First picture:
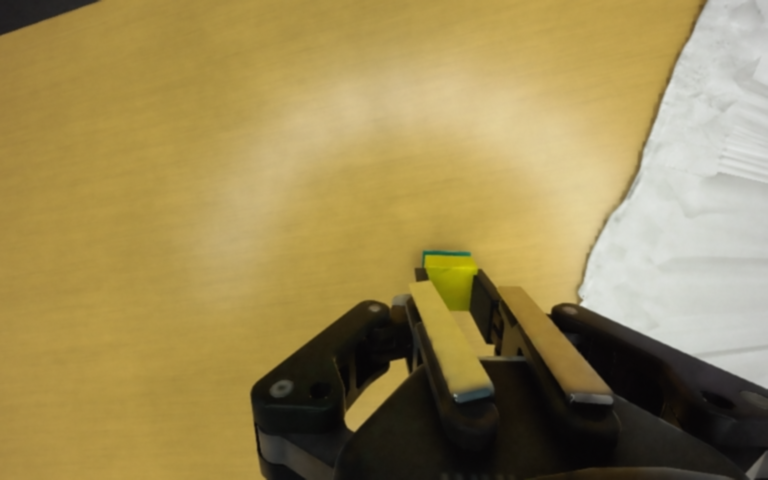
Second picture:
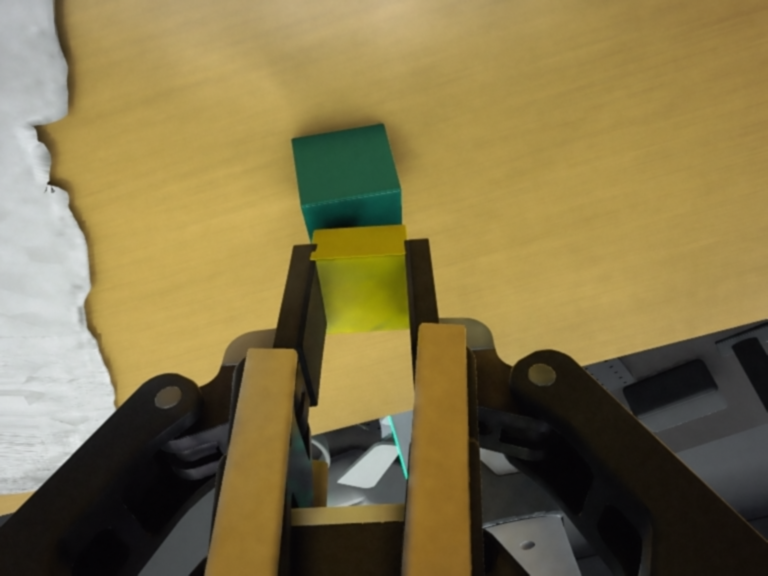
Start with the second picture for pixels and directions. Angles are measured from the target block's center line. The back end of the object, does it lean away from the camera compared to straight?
No
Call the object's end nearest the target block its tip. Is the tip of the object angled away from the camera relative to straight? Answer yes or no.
yes
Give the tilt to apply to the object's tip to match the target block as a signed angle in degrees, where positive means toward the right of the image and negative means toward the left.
-7°
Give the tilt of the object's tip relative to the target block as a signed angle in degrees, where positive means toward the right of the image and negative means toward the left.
+7°
